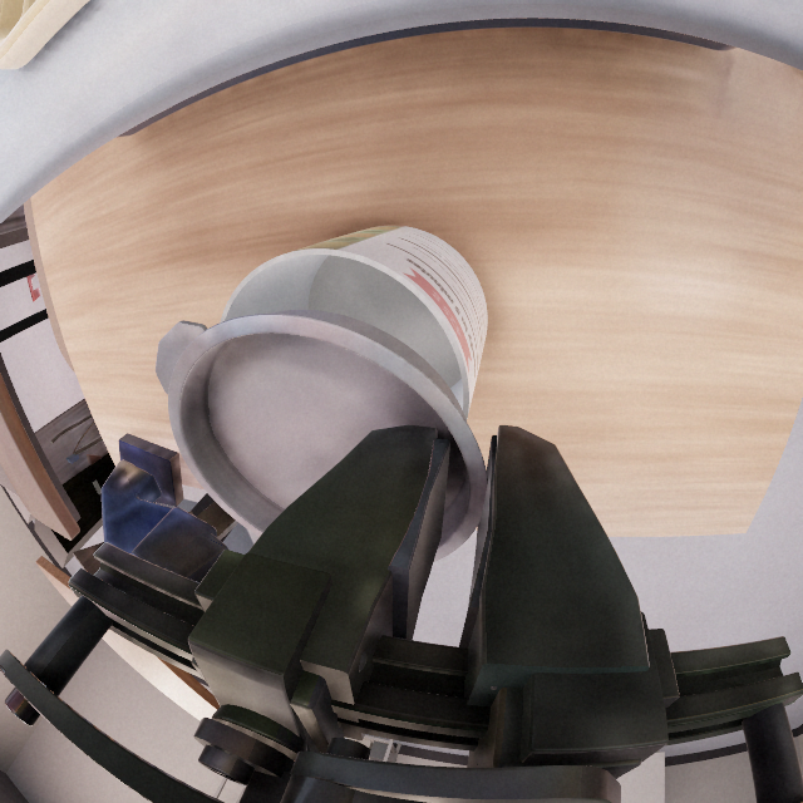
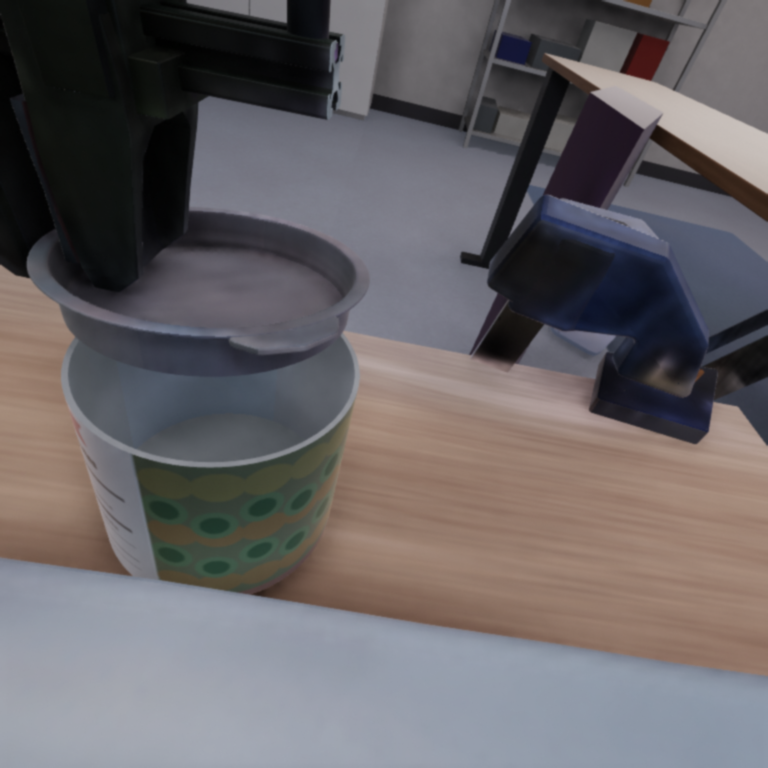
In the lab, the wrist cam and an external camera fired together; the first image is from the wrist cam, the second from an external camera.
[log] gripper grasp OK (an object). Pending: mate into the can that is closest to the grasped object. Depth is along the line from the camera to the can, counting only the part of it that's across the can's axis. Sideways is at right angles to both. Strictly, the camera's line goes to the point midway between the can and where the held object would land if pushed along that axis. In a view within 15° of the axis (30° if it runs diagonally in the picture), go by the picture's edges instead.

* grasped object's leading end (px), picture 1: (329, 442)
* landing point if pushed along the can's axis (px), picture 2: (217, 337)
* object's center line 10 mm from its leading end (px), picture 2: (215, 258)
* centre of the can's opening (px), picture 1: (327, 389)
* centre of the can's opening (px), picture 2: (223, 357)

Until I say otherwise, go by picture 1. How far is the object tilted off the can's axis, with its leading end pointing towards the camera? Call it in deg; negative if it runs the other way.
3

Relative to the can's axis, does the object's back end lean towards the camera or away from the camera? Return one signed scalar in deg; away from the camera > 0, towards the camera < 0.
3
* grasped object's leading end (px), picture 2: (216, 300)
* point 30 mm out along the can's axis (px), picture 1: (257, 471)
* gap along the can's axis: 10 mm

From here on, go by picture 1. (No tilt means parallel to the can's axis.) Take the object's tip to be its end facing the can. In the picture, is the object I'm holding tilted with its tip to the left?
Yes
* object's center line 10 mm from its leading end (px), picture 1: (311, 475)

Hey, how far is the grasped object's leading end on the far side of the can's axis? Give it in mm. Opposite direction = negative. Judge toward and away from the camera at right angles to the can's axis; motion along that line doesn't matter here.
3

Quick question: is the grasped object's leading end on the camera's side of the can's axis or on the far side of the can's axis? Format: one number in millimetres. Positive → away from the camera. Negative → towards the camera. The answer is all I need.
3
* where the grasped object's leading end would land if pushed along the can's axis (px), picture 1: (346, 417)
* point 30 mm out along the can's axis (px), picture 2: (222, 234)
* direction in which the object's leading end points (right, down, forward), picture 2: [-0.17, 0.81, 0.56]

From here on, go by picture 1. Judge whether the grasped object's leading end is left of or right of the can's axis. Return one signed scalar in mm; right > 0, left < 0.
7

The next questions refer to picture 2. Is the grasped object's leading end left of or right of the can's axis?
left

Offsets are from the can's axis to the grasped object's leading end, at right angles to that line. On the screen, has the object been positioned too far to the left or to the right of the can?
It has been positioned too far to the left.
